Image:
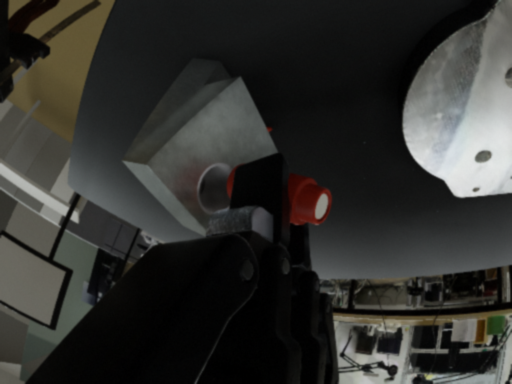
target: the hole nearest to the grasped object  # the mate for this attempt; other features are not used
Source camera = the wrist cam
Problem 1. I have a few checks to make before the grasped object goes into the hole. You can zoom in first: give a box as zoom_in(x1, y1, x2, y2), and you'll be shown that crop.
zoom_in(170, 90, 380, 300)
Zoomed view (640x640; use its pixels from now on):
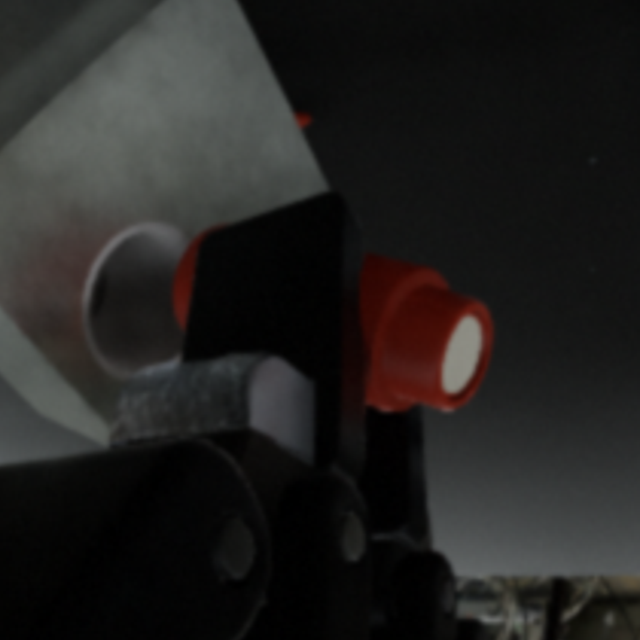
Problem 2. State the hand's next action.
Swing the grasped object's tail end 4° up in the image and 2° away from the camera, pivoting on its leading end. Move the grasped object 0.0053 m down in the image and 0.0059 m towards the camera. Then slide it straight in.
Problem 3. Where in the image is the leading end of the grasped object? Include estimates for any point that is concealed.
[218, 283]
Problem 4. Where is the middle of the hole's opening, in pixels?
[148, 303]
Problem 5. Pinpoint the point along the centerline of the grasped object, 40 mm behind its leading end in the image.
[439, 348]
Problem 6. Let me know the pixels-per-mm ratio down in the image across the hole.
6.3
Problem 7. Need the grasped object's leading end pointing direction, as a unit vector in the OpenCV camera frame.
[-0.71, -0.22, 0.67]
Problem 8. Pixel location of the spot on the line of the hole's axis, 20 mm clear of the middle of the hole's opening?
[240, 325]
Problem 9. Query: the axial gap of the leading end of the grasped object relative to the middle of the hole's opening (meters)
0.0086 m
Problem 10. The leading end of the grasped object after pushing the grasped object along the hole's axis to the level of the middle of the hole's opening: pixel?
[181, 276]
